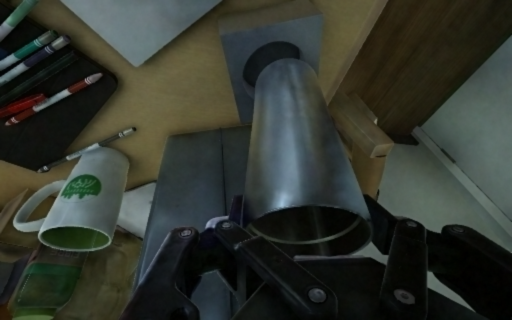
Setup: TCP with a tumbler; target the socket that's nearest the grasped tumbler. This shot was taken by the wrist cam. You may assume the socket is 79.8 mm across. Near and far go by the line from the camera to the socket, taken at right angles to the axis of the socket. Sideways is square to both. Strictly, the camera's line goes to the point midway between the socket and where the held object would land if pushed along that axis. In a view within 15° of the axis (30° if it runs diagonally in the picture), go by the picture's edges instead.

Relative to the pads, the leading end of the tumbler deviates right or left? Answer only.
right
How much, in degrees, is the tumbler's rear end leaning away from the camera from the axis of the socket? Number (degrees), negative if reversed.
-7.0
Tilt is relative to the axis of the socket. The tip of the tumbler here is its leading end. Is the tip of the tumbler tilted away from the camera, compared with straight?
Yes
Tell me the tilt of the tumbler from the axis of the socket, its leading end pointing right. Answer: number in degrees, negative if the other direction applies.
+8.3
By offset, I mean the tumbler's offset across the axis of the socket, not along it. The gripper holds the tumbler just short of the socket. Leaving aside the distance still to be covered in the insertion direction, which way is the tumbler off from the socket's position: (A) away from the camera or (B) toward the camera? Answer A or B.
A
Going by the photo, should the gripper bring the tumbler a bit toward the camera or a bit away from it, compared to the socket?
A bit toward the camera, 14 mm.
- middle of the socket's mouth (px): (275, 76)
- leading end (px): (286, 89)
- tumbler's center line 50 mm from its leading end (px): (289, 112)
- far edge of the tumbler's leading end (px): (295, 112)
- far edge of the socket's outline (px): (286, 100)
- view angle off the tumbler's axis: 28.7 degrees
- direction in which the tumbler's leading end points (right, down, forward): [0.03, -0.71, 0.70]
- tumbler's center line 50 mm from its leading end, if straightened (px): (297, 114)
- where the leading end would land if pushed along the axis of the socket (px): (283, 82)
